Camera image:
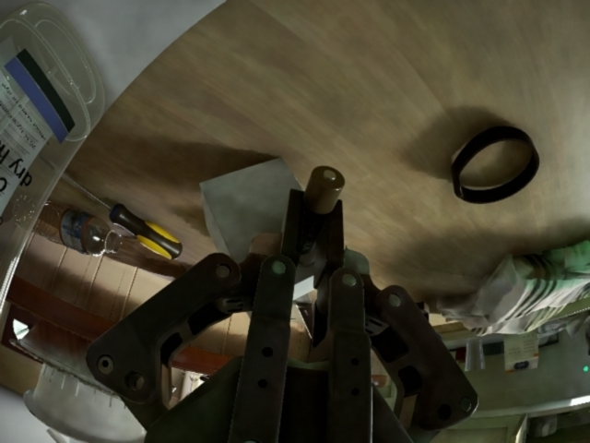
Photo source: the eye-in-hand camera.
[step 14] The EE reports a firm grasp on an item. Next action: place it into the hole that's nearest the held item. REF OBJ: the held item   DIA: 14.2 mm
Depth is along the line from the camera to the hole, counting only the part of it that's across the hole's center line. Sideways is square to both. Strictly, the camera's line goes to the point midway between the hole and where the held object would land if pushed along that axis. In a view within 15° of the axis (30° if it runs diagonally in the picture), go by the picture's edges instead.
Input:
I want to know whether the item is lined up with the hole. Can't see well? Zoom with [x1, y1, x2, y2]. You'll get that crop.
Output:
[250, 170, 360, 280]
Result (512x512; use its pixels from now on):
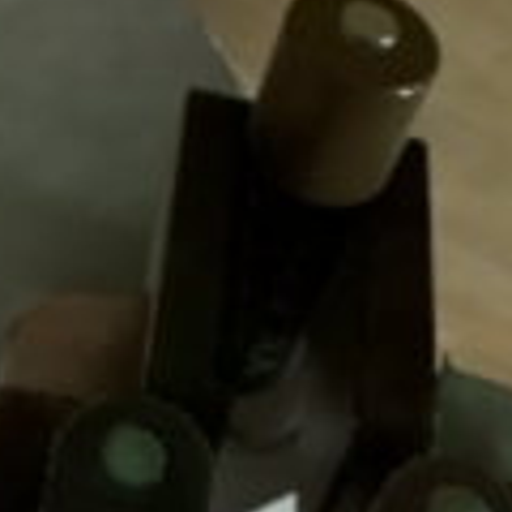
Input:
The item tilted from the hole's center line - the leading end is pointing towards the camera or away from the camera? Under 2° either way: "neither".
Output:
towards
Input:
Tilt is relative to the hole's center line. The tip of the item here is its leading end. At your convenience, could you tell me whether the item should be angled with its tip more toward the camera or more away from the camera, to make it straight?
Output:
Away
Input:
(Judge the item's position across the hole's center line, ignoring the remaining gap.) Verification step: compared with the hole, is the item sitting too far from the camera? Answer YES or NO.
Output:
YES
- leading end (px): (234, 347)
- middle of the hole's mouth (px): (248, 377)
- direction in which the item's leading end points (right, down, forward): [-0.22, 0.61, 0.76]
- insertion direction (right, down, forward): [-0.19, 0.48, 0.85]
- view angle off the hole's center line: 26°
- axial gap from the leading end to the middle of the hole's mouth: 1 mm
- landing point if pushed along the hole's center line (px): (232, 353)
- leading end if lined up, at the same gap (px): (250, 372)
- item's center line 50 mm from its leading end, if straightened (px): (360, 91)
